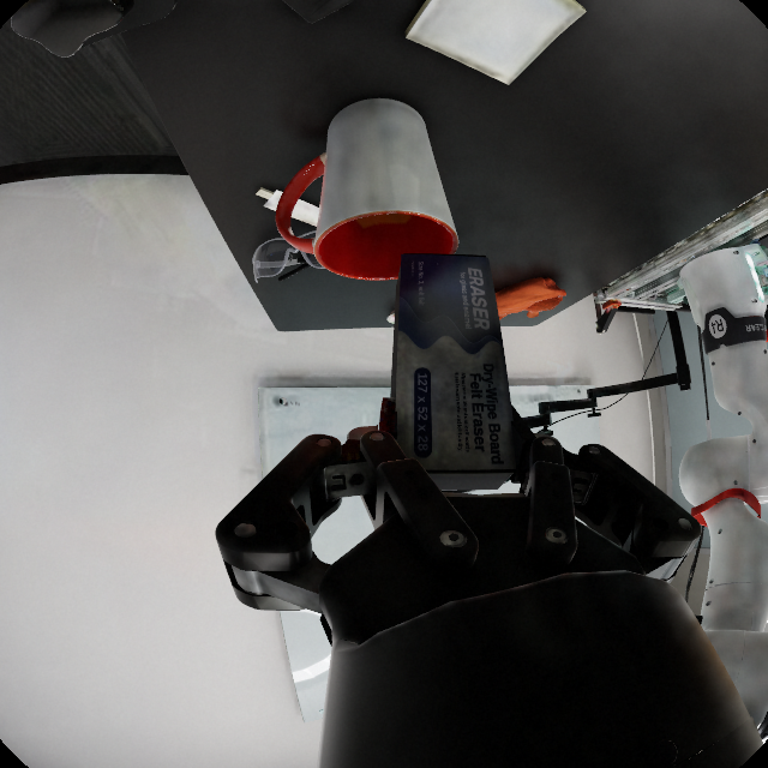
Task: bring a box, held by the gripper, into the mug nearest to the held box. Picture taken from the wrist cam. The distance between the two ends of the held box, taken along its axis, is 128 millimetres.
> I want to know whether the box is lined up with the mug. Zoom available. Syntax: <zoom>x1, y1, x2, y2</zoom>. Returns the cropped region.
<zoom>190, 120, 560, 490</zoom>
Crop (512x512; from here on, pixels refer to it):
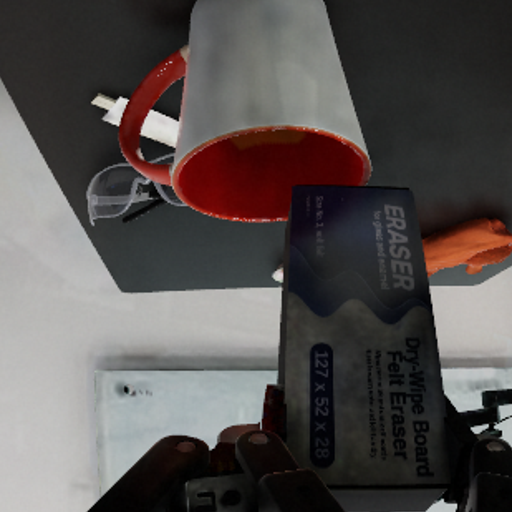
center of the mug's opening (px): x=272, y=182
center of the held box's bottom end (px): x=345, y=209
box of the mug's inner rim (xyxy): [177, 130, 365, 220]
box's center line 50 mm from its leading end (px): x=355, y=296
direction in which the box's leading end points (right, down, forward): [0.02, -0.86, 0.51]
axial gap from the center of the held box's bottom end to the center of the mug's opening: 0.0147 m
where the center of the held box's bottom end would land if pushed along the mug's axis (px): x=341, y=180
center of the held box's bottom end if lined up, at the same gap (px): x=274, y=211
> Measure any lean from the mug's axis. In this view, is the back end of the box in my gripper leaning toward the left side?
Yes
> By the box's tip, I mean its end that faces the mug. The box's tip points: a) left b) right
b
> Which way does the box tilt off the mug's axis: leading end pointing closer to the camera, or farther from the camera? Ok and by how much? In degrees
farther, 24°
